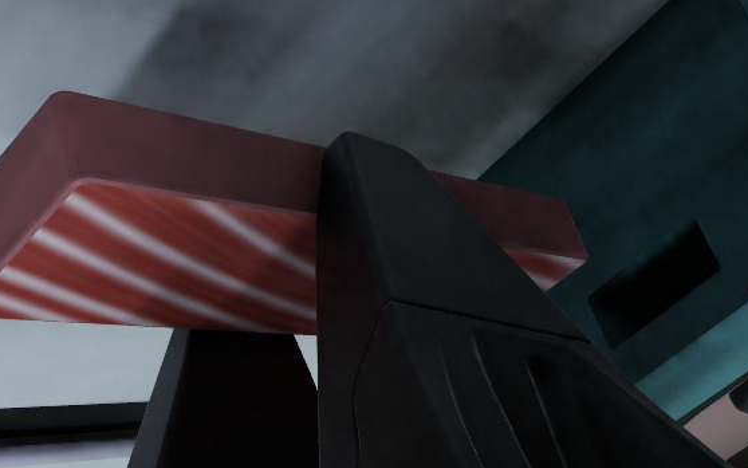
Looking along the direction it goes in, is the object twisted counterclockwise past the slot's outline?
No.
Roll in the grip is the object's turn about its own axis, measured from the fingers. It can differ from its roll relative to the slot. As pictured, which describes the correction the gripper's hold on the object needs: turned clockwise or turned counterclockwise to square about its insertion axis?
It needs to be turned counterclockwise.
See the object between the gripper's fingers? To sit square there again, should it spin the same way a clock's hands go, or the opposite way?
It should spin the opposite way to a clock's hands, by 3°.
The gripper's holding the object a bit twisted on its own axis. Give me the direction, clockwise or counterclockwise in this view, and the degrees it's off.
Clockwise, 3°
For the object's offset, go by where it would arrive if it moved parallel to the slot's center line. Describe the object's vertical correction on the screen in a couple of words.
Move it up
